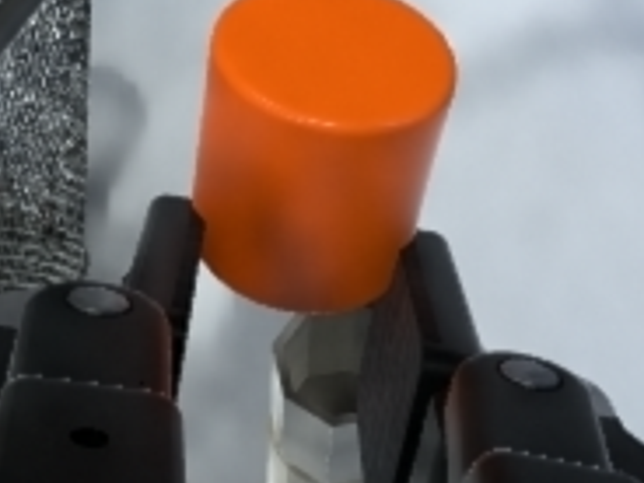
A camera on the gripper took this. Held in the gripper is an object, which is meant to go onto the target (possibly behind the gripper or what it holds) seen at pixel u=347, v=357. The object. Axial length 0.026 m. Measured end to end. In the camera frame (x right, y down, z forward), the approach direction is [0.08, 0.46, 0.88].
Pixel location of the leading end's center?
[299, 235]
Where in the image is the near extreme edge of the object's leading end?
[295, 318]
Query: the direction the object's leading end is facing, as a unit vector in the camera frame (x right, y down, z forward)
[-0.06, 0.66, 0.75]
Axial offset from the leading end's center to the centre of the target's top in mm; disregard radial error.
27.4 mm
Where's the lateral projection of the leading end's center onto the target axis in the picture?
[358, 247]
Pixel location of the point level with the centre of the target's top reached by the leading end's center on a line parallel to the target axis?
[295, 347]
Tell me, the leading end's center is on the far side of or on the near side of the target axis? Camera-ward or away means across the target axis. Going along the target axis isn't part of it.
Far side
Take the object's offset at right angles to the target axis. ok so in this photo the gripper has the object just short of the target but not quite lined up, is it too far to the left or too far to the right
too far to the left
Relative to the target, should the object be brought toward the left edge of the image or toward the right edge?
It should be brought toward the right edge.
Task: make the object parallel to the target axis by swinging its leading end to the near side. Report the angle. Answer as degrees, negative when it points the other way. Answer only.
-15
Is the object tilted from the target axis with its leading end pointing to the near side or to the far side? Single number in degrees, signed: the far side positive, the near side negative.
-15
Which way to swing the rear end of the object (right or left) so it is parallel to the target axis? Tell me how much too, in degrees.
Left, 6 deg
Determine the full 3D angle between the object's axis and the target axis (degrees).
16 deg
